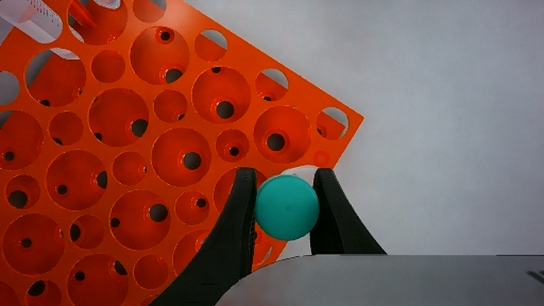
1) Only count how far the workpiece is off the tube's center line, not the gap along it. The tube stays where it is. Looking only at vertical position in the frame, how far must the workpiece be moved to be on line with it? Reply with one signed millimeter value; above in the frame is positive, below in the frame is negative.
+5.7 mm

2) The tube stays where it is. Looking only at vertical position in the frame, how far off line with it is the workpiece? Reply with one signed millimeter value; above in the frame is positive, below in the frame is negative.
-5.7 mm

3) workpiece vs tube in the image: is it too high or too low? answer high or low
low

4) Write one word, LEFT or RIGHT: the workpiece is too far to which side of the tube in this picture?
LEFT

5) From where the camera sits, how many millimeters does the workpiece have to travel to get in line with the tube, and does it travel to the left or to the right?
10.3 mm, to the right

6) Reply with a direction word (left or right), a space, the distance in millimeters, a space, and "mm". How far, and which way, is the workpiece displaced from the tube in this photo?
left 10.3 mm
